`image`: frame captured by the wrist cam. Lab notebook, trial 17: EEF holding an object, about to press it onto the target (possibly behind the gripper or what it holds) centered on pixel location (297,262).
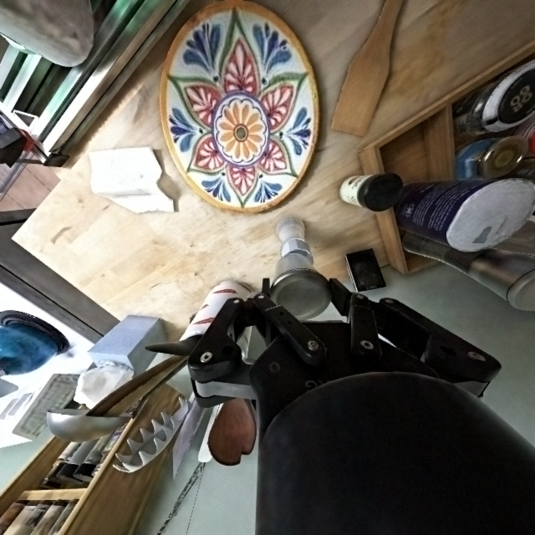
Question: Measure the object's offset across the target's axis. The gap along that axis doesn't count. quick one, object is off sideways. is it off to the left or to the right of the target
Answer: to the left
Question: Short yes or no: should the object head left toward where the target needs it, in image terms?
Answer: No
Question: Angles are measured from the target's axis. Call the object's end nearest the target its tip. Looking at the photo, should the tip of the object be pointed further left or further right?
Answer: It should be pointed further right.
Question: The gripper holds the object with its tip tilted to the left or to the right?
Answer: The tip is tilted to the left.
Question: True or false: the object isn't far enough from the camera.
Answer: False
